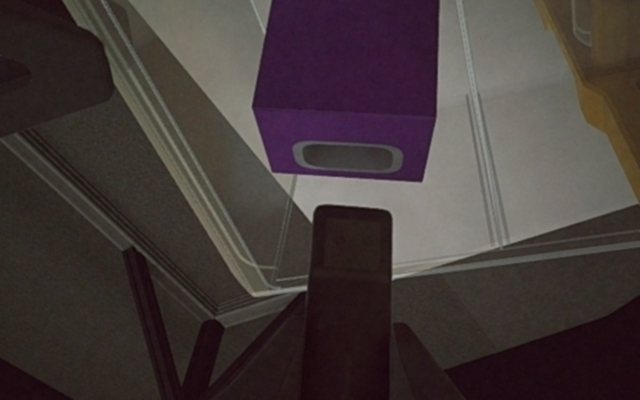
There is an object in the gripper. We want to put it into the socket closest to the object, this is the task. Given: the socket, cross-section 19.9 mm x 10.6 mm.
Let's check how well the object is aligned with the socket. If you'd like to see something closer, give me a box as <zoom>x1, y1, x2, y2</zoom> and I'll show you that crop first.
<zoom>160, 40, 520, 400</zoom>
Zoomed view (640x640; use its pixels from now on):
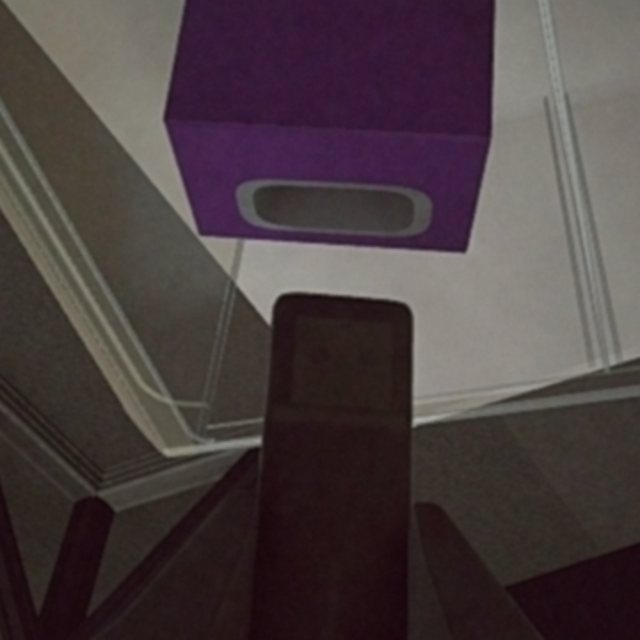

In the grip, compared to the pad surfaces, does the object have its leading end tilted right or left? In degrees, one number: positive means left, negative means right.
0.0

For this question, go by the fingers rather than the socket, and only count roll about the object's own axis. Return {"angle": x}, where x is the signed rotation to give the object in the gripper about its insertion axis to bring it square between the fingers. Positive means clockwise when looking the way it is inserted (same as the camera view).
{"angle": -5.1}

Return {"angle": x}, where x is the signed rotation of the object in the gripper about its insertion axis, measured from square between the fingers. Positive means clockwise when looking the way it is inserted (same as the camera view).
{"angle": 5.1}

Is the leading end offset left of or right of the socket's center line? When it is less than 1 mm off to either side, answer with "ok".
right

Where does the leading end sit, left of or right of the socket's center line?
right

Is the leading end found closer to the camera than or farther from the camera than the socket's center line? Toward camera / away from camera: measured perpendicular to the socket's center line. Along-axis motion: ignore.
farther

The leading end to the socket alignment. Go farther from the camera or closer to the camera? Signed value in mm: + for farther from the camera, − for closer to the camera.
-11.8

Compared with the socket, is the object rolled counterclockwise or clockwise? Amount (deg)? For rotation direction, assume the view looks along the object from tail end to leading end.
7.4 degrees clockwise

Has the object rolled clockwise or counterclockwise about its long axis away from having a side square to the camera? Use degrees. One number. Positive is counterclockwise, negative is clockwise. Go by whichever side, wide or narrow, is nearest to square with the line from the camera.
-5.5

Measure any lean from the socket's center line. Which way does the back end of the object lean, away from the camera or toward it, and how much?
Toward the camera, 3.9 degrees.

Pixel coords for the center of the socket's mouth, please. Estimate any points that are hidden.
(333, 209)

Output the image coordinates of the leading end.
(342, 307)

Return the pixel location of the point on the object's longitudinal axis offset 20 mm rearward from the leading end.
(336, 453)

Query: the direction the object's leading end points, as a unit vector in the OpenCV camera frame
[0.07, -0.88, 0.47]

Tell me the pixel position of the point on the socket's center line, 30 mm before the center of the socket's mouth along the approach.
(309, 445)

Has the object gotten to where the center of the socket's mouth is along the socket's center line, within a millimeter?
no

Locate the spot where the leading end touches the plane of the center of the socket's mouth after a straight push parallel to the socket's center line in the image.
(347, 253)

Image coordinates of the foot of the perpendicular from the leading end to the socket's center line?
(327, 266)

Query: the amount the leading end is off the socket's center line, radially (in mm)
12.0
